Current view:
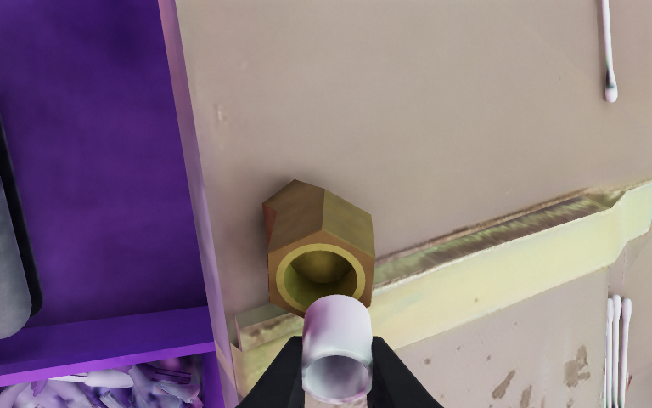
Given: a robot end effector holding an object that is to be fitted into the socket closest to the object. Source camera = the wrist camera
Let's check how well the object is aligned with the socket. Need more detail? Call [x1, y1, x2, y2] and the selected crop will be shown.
[180, 178, 410, 408]
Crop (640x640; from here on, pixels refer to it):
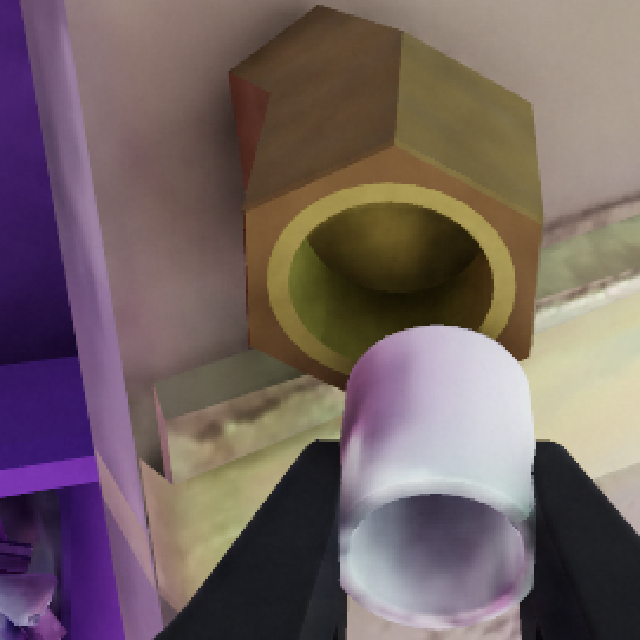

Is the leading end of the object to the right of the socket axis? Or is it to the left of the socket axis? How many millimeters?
right, 4.4 mm

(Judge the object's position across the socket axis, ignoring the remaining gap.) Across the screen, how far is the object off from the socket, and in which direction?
4.4 mm to the right

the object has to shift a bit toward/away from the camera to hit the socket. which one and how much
toward, 8.8 mm

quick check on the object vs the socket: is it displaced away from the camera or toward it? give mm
away from the camera, 8.8 mm

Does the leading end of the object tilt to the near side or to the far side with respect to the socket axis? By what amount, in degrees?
near side, 1 degree

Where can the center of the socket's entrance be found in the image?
(391, 287)

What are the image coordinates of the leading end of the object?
(437, 394)

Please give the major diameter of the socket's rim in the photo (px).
205 px

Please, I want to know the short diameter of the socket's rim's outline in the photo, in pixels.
163 px

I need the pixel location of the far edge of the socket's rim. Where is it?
(388, 366)

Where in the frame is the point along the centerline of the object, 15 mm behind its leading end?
(436, 531)

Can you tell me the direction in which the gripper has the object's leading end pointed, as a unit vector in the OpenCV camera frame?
[0.03, -0.49, 0.87]

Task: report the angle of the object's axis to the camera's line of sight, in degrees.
43 degrees

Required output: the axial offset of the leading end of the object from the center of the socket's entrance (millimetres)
3.3 mm

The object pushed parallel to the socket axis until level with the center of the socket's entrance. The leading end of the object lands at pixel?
(438, 368)

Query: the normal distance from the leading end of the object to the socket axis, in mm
9.8 mm
